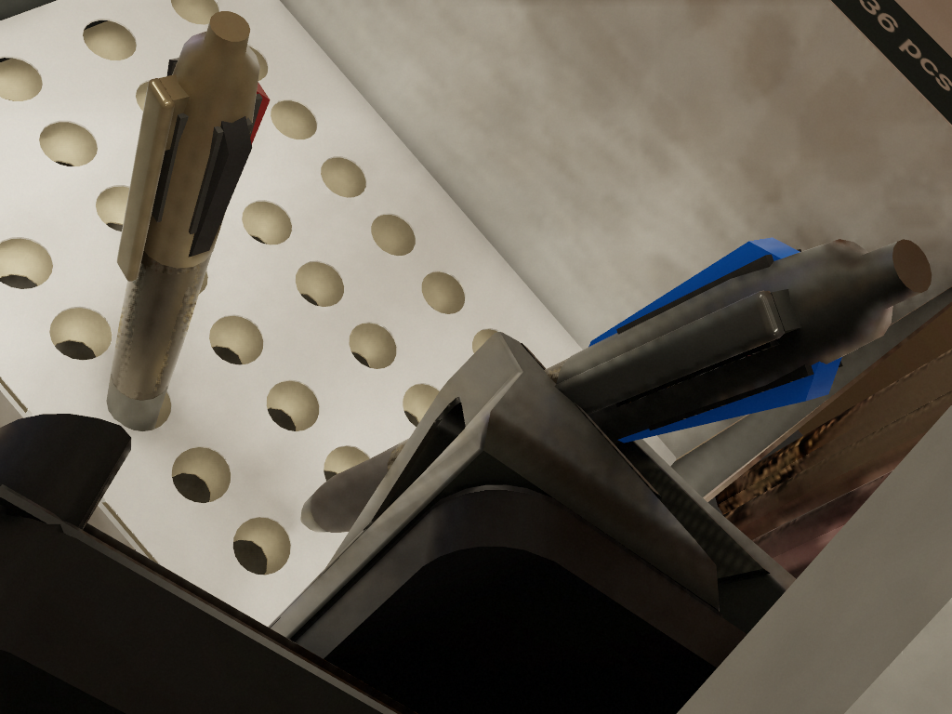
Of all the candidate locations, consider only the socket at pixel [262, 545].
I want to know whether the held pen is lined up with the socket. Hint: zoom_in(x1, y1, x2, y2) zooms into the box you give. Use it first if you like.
zoom_in(200, 440, 370, 610)
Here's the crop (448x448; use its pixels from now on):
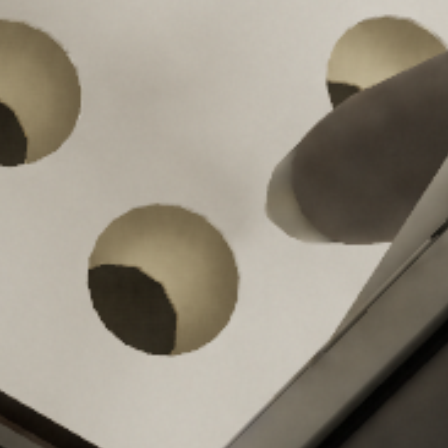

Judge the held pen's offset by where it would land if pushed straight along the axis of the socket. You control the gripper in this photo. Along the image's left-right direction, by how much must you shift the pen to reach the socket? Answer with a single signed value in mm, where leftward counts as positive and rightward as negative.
+6.0 mm

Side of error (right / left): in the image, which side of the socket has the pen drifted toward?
Right

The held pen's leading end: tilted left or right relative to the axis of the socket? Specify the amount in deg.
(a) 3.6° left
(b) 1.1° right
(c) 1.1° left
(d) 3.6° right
a

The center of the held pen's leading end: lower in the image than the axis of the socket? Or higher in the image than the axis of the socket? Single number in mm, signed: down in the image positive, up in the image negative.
-3.8

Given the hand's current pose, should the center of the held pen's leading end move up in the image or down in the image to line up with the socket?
Down

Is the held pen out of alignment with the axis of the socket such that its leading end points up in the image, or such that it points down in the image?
Up

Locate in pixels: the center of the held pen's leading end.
(280, 209)

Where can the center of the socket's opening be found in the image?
(165, 278)

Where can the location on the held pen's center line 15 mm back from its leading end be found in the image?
(355, 177)

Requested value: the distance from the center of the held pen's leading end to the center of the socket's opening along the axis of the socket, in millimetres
8.8

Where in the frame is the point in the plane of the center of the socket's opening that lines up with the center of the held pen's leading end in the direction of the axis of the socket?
(245, 240)

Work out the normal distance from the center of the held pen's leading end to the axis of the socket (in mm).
7.1
